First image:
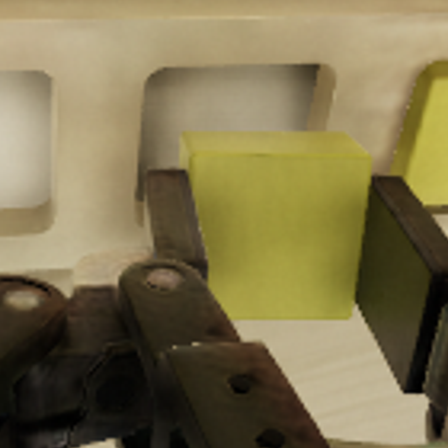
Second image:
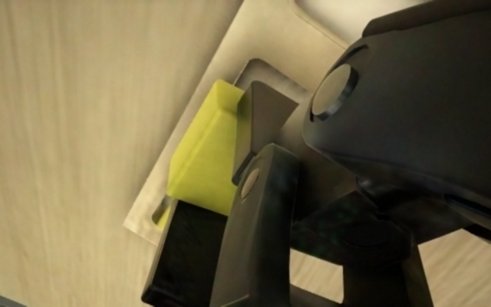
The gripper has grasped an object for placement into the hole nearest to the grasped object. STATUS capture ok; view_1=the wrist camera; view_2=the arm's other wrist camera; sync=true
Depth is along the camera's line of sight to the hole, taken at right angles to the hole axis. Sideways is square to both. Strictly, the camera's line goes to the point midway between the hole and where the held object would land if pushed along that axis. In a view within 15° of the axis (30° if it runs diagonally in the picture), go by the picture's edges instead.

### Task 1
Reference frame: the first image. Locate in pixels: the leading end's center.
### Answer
[257, 210]
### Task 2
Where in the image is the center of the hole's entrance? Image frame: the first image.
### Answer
[231, 151]
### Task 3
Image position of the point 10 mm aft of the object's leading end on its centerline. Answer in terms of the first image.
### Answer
[268, 227]
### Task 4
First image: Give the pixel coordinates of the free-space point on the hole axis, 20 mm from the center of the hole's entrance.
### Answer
[257, 215]
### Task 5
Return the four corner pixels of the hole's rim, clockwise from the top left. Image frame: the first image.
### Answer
[144, 67], [341, 62], [305, 222], [132, 230]
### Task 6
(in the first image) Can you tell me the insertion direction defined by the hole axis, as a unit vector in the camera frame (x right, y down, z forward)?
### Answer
[-0.14, -0.65, 0.75]
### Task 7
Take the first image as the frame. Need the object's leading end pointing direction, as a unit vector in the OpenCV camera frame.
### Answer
[-0.05, -0.37, 0.93]
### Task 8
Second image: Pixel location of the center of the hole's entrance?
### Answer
[270, 131]
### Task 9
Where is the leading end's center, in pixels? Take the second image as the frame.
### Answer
[238, 140]
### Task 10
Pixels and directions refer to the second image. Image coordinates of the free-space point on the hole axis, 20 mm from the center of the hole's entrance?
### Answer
[257, 166]
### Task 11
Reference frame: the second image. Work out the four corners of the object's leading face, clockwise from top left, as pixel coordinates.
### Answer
[217, 76], [308, 122], [254, 191], [169, 158]
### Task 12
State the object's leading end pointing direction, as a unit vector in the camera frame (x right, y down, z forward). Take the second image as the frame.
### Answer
[-0.09, -0.60, 0.80]
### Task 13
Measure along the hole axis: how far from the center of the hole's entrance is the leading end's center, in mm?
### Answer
8.9 mm
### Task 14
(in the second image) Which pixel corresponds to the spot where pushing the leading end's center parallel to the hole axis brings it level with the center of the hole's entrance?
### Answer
[245, 127]
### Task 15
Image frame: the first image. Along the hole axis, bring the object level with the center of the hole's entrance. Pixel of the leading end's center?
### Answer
[246, 182]
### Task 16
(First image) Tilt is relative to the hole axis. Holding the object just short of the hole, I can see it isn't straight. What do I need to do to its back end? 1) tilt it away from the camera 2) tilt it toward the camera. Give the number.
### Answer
1
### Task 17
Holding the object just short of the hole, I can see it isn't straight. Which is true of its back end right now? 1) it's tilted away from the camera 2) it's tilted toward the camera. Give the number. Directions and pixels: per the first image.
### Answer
2
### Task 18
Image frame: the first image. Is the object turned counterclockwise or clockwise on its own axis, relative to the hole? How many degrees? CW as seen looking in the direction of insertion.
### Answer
0 degrees
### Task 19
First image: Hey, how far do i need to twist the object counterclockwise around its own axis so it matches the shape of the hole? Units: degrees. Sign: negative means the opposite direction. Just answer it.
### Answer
0
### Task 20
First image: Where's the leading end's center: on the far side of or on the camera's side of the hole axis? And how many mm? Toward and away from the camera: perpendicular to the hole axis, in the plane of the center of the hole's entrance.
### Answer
8.4 mm to the far side
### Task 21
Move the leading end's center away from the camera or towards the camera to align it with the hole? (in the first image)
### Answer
towards
